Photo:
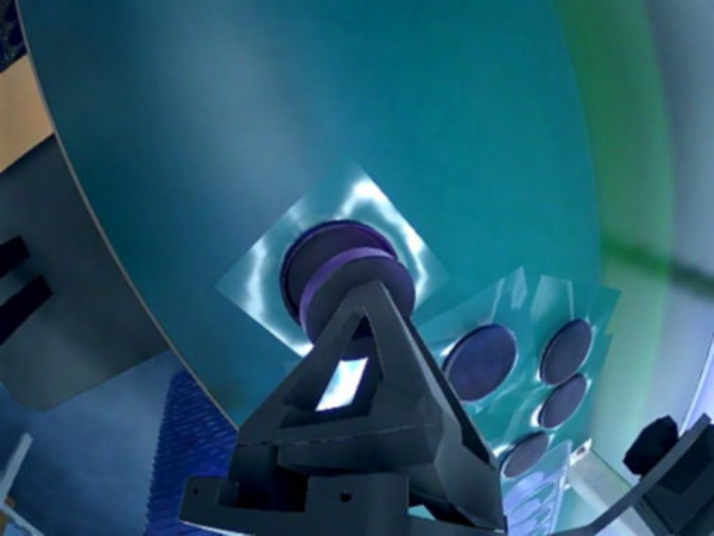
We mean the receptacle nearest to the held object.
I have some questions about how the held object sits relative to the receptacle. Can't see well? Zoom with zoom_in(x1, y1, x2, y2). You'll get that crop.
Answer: zoom_in(220, 140, 450, 370)
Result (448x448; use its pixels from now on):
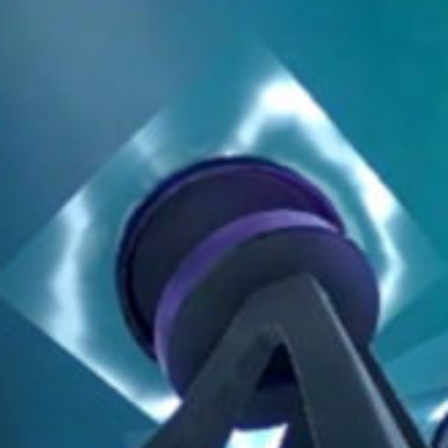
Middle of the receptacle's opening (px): (239, 281)
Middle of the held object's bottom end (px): (260, 313)
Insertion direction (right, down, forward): [-0.28, -0.32, 0.90]
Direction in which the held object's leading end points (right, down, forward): [-0.42, -0.40, 0.82]
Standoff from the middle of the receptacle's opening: 11.3 mm
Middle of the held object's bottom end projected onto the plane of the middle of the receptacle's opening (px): (248, 295)
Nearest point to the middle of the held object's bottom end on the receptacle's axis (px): (251, 298)
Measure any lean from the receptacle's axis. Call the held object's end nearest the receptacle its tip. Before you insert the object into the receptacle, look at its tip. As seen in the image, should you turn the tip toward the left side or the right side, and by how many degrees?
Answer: The right side, 8 degrees
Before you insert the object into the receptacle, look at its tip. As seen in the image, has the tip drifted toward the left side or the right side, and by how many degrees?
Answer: The left side, 8 degrees
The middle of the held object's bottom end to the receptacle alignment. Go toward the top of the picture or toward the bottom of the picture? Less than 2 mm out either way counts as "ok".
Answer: Up
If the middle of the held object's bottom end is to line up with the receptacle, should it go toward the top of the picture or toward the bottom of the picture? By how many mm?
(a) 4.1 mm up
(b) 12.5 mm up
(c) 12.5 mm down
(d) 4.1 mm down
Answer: a
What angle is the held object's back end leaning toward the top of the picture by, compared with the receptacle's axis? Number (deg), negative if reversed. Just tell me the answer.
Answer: -5
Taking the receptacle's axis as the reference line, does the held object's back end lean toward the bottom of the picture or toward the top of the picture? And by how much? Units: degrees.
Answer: Down, 5 degrees
